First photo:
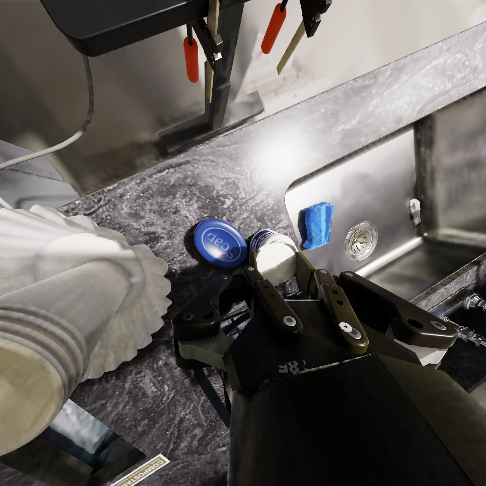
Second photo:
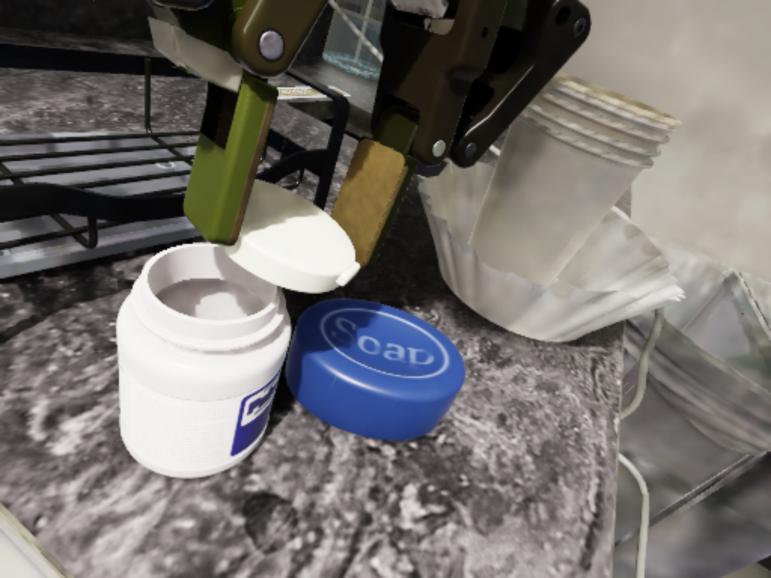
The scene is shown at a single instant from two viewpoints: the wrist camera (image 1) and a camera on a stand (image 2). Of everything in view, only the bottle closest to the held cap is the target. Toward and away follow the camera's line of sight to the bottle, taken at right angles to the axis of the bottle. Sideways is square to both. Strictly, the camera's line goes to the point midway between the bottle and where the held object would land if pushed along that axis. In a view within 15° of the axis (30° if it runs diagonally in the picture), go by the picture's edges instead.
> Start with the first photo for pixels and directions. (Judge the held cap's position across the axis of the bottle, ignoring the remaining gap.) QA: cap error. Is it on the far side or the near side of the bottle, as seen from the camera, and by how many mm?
Near side, 13.7 mm
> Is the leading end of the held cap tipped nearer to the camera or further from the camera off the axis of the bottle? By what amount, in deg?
further, 14°
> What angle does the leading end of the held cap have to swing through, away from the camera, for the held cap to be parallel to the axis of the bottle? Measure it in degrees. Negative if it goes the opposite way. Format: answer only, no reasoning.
-14
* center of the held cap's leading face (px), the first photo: [274, 262]
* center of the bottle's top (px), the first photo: [284, 257]
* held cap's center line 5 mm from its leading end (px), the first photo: [275, 263]
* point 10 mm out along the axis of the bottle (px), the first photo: [288, 260]
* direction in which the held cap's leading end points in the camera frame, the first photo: [0.00, -0.15, 0.99]
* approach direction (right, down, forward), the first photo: [-0.24, -0.23, 0.94]
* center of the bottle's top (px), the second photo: [216, 279]
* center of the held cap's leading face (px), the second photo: [279, 242]
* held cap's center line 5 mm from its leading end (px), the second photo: [286, 229]
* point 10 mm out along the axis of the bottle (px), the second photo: [219, 250]
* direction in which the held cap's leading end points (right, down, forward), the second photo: [-0.53, 0.73, 0.44]
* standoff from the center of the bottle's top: 11.3 mm
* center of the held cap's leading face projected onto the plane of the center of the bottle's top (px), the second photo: [272, 273]
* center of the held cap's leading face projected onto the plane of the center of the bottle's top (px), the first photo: [270, 258]
